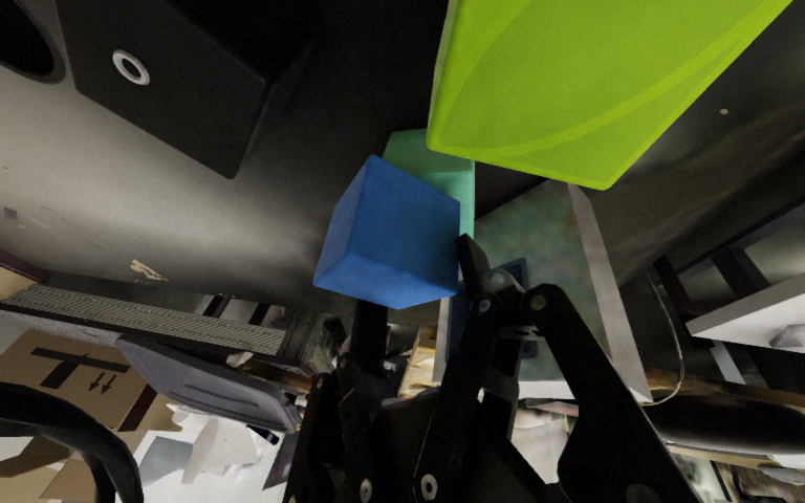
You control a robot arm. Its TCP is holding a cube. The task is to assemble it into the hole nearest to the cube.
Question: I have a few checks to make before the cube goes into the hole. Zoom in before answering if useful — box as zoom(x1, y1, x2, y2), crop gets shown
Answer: zoom(200, 90, 570, 460)
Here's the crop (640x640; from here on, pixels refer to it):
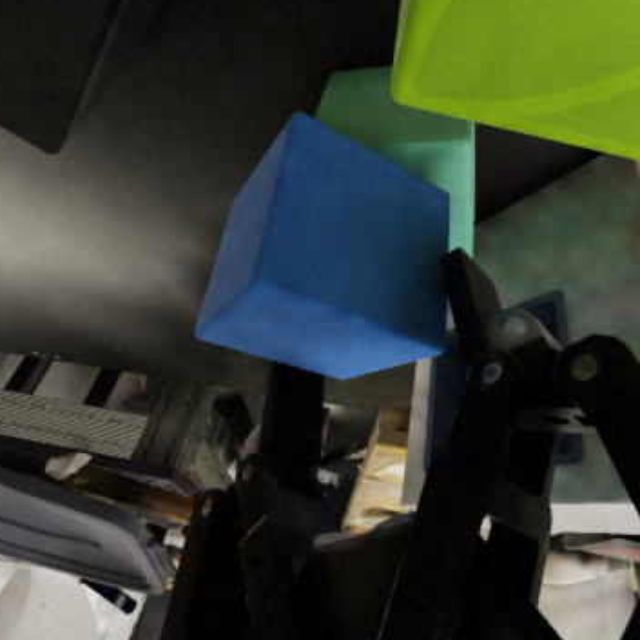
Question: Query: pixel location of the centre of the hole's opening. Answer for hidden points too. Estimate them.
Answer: (490, 384)
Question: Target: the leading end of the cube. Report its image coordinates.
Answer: (394, 293)
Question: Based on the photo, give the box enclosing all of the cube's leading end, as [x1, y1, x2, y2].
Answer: [341, 191, 456, 381]
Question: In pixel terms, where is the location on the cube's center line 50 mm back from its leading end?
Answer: (262, 241)
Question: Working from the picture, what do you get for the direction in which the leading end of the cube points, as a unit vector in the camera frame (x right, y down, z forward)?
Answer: [0.85, 0.33, 0.41]
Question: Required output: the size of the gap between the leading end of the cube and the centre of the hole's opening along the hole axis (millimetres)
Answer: 59.8 mm
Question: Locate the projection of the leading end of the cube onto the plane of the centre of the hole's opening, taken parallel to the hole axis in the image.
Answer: (503, 360)
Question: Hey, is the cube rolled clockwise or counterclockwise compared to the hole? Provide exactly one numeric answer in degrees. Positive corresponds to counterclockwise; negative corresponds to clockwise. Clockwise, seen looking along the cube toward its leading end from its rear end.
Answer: -6
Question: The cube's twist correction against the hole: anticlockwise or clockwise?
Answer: The twist correction is anticlockwise.
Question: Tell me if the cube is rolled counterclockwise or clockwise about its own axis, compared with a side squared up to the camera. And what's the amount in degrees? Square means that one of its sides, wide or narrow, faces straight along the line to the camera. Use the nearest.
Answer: Counterclockwise, 28°
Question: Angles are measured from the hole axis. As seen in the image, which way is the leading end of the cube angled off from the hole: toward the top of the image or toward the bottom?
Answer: top
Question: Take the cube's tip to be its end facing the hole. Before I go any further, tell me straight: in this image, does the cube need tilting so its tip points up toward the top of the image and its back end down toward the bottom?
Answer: No
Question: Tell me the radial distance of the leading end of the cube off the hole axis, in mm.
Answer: 10.9 mm
